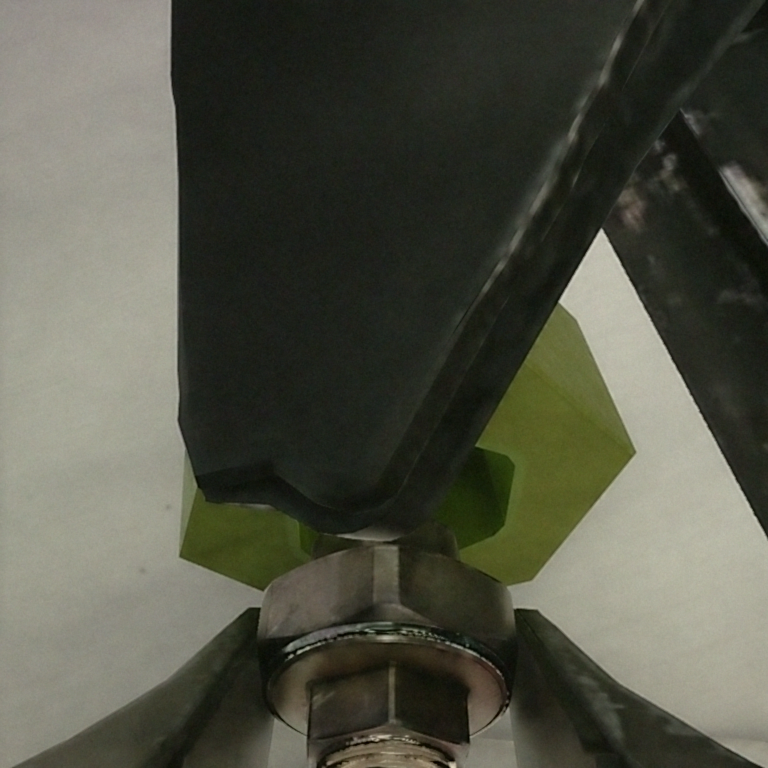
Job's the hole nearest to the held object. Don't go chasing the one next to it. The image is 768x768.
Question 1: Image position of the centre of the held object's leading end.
(387, 550)

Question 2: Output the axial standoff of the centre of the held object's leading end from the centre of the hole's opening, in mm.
8.9 mm

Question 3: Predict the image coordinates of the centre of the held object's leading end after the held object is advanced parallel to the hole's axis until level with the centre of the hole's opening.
(381, 509)

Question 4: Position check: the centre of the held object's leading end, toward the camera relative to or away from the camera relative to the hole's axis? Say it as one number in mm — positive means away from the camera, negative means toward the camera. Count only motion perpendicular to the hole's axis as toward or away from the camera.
-0.8

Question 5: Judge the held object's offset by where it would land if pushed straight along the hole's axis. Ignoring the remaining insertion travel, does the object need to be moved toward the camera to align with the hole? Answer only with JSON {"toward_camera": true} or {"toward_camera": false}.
{"toward_camera": false}

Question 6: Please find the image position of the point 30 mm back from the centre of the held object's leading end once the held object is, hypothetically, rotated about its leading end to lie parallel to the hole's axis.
(413, 714)

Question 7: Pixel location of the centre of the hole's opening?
(404, 508)

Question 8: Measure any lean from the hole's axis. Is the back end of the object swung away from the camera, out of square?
No

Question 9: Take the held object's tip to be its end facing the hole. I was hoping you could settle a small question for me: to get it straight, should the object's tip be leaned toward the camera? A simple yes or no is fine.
Yes

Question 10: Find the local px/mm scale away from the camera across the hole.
3.0

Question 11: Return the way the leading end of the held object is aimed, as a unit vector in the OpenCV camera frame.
[0.01, -0.67, 0.74]
